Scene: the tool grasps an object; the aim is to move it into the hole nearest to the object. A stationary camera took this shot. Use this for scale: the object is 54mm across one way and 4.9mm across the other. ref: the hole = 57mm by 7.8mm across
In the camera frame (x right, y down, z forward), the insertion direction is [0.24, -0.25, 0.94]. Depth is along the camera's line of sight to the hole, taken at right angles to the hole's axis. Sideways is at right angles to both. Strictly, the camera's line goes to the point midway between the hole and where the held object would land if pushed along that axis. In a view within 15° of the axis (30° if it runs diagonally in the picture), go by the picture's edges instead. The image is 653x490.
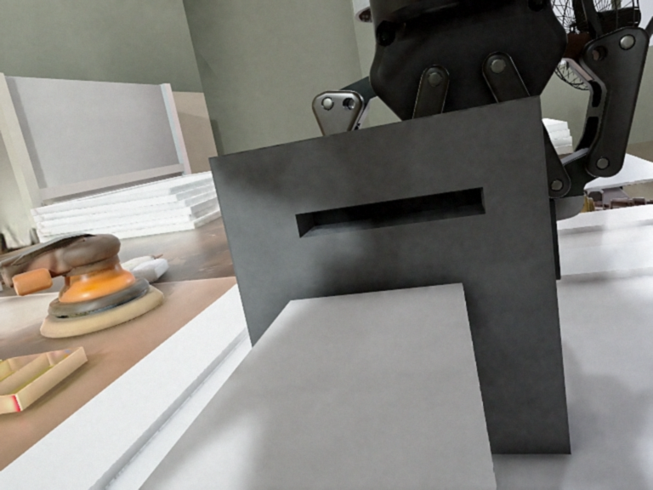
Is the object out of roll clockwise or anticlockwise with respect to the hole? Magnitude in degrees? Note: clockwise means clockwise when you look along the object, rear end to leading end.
0°
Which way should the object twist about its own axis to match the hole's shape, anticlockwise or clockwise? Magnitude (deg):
0°
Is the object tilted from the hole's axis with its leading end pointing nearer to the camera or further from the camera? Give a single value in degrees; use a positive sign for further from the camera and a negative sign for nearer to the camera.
1
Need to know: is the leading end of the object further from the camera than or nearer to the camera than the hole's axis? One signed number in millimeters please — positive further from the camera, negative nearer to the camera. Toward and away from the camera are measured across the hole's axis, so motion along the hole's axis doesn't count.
25.3
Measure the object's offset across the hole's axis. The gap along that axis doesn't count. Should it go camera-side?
Yes.
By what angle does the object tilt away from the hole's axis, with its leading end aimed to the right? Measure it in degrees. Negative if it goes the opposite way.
-1
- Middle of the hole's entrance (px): (386, 214)
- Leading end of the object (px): (373, 299)
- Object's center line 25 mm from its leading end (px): (362, 332)
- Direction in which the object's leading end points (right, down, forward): [0.21, -0.24, 0.95]
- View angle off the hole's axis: 13°
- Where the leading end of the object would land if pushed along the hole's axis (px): (375, 295)
